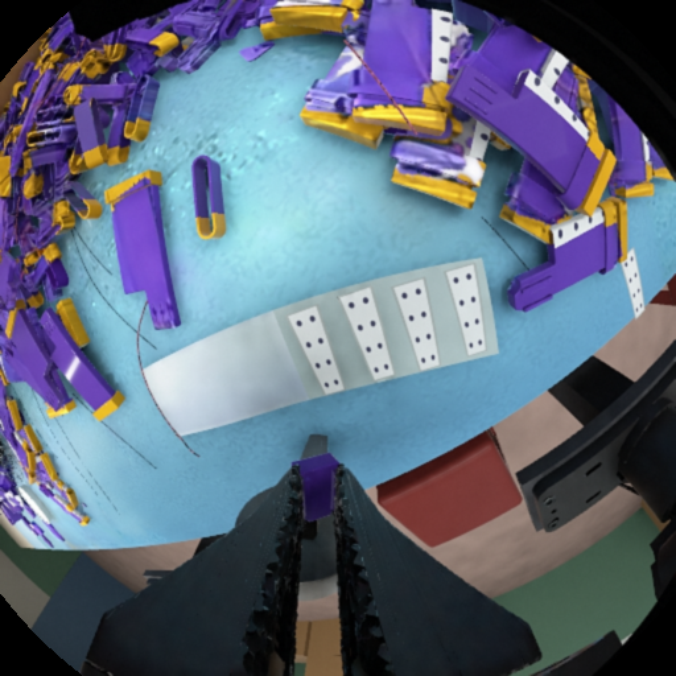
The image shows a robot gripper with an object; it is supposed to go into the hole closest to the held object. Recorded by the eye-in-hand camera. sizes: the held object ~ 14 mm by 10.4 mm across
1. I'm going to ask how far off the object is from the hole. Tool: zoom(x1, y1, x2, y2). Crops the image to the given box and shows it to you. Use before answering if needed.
zoom(220, 410, 380, 570)
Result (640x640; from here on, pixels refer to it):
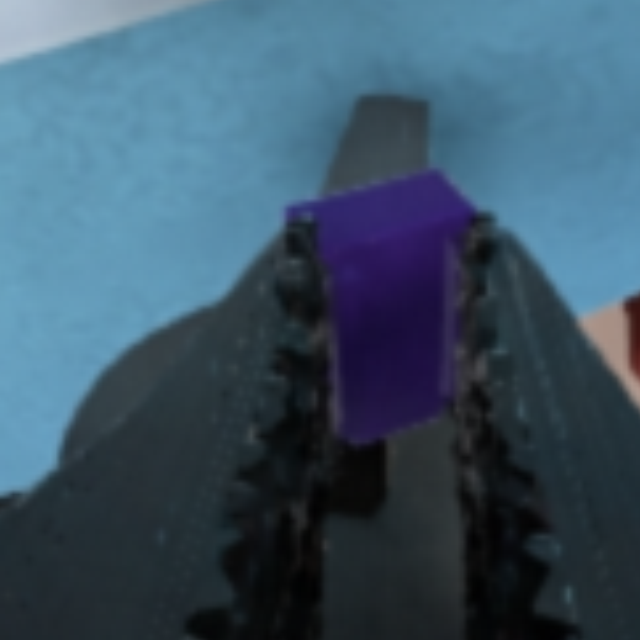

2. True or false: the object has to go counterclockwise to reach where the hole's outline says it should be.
False.

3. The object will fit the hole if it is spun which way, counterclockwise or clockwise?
clockwise

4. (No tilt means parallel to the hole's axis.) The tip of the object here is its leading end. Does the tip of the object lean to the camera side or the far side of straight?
It leans to the camera side, by 5°.

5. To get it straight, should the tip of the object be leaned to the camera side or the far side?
Lean it 5° to the far side.

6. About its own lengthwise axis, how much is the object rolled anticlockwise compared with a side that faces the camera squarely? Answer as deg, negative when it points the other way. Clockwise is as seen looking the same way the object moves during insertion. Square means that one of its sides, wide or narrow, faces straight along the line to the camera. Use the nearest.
25

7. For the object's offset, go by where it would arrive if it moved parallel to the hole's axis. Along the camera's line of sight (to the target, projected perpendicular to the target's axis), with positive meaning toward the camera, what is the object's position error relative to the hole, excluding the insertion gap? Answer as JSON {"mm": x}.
{"mm": 2.9}

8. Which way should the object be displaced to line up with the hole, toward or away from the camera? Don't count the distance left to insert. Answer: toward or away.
away

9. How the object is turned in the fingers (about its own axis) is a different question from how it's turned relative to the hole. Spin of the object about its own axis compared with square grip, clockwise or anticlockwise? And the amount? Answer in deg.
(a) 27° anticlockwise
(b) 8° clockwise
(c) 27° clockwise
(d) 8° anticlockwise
a

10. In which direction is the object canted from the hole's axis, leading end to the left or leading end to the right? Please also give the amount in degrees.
1° left
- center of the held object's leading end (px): [381, 411]
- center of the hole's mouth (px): [314, 465]
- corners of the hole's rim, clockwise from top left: [250, 411], [397, 430], [383, 520], [226, 499]
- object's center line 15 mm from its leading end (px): [380, 290]
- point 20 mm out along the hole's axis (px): [303, 338]
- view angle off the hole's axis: 35°
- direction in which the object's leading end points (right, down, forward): [-0.04, 0.97, 0.23]
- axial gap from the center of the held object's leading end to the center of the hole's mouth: 12.7 mm
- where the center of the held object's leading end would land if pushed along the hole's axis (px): [382, 486]
